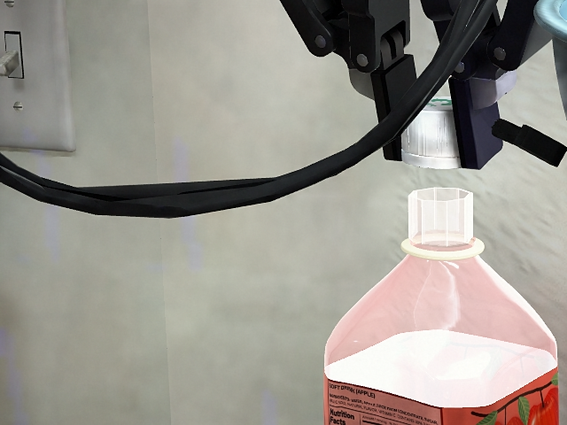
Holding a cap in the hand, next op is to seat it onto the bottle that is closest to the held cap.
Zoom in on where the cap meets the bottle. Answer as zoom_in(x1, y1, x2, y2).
zoom_in(380, 50, 530, 200)
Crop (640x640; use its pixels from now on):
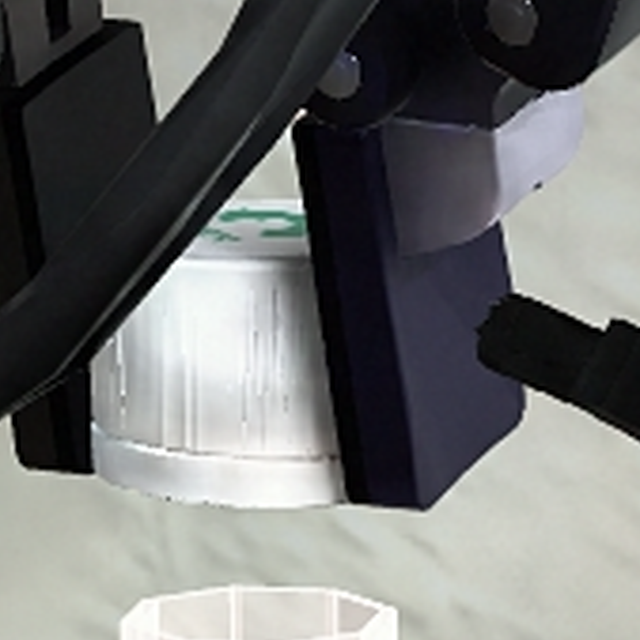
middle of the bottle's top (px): [258, 615]
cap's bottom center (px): [267, 475]
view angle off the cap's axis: 78°
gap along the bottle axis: 12.3 mm
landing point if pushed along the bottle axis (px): [268, 605]
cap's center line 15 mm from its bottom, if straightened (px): [265, 314]
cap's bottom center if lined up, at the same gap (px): [256, 484]
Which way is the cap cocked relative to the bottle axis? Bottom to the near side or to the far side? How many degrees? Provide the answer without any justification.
0°
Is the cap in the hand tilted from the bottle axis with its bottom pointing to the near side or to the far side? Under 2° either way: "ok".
ok
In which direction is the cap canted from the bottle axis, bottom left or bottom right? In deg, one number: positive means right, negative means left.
1
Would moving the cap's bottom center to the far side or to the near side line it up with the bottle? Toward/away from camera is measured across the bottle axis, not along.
near side
